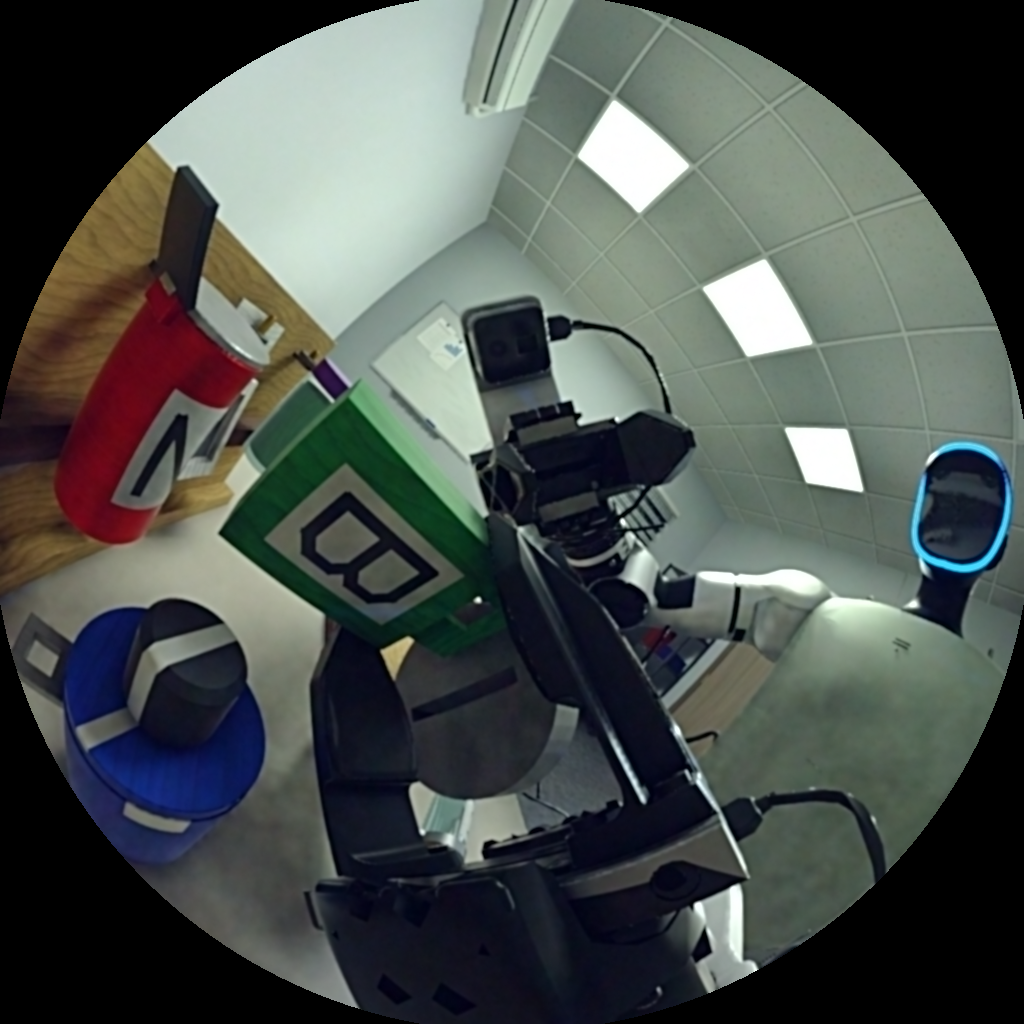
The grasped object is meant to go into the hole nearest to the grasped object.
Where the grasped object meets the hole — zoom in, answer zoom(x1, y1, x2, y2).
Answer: zoom(160, 260, 700, 800)
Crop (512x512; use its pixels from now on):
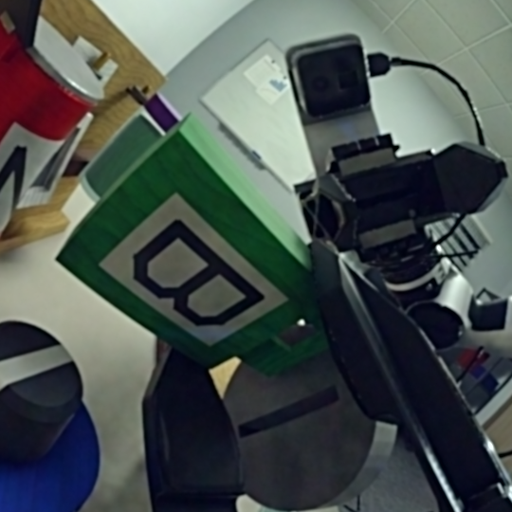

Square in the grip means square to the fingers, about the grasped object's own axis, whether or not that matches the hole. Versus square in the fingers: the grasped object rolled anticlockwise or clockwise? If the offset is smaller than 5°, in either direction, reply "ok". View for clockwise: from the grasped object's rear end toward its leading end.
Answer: ok

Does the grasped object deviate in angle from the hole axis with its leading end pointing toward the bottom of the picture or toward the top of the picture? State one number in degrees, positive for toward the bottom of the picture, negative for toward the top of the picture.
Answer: 7

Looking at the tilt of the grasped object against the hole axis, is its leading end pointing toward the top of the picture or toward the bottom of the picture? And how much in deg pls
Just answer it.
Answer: 7° down

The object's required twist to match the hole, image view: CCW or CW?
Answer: CW

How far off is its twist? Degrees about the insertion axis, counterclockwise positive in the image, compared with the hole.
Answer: +2

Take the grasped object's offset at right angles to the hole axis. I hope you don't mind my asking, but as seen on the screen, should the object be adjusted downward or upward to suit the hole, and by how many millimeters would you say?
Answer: Downward, 27.7 mm

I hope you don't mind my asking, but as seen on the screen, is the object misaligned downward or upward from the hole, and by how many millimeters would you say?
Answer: Upward, 27.7 mm

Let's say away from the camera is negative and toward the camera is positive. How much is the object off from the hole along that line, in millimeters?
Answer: +8.8 mm

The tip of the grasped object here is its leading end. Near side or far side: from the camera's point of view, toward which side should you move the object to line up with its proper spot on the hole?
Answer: Far side

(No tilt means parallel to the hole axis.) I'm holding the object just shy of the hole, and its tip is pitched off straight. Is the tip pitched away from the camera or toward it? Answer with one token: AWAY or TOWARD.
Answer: TOWARD

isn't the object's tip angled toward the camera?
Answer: yes
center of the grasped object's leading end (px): (318, 349)
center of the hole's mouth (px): (283, 414)
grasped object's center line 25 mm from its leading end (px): (274, 316)
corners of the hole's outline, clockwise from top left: (237, 425), (335, 384), (339, 399), (239, 438)
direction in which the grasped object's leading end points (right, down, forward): [0.51, 0.63, 0.59]
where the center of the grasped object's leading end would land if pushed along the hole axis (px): (326, 354)
